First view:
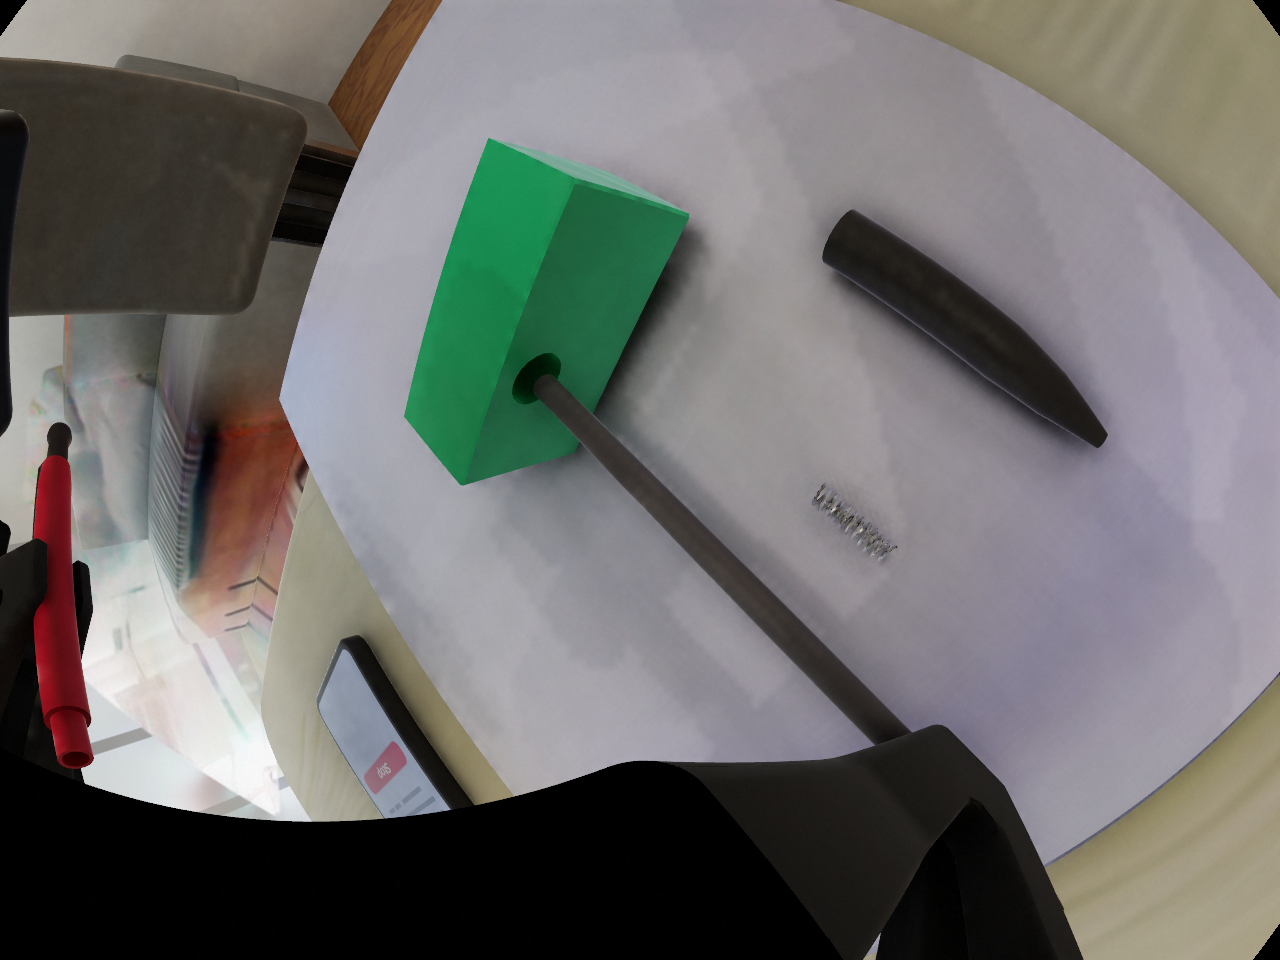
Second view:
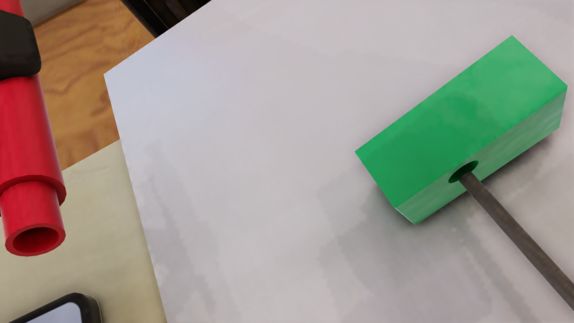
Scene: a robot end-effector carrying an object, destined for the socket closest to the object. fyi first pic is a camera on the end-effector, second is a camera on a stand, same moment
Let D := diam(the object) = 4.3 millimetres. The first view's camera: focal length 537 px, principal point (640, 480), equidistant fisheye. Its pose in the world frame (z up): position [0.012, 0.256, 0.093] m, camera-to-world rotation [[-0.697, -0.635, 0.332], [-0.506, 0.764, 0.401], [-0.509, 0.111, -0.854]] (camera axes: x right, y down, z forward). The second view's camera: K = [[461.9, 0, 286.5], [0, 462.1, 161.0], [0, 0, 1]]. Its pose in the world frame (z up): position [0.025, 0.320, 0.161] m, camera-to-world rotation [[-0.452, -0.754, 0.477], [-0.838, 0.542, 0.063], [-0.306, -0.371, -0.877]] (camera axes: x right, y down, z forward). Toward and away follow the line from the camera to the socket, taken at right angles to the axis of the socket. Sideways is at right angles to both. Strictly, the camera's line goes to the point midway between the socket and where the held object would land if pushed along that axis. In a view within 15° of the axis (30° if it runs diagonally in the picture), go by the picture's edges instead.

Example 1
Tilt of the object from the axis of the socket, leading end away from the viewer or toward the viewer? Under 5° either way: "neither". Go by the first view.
away
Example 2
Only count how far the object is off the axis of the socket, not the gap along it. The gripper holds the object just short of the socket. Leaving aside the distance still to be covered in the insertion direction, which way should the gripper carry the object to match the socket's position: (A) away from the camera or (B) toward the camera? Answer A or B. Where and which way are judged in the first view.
B
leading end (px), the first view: (544, 385)
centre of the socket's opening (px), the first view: (537, 379)
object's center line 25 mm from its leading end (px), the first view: (639, 481)
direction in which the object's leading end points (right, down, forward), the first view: [-0.63, -0.64, 0.44]
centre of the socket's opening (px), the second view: (463, 172)
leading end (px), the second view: (465, 176)
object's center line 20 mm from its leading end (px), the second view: (513, 230)
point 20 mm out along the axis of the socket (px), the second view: (510, 228)
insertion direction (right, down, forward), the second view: [-0.45, -0.75, 0.48]
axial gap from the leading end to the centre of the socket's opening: 1.4 mm
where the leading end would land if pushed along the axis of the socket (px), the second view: (462, 173)
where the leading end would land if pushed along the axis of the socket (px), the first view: (539, 380)
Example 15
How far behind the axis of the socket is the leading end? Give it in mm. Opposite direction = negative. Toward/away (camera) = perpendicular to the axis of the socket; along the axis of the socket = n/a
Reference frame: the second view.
0.6
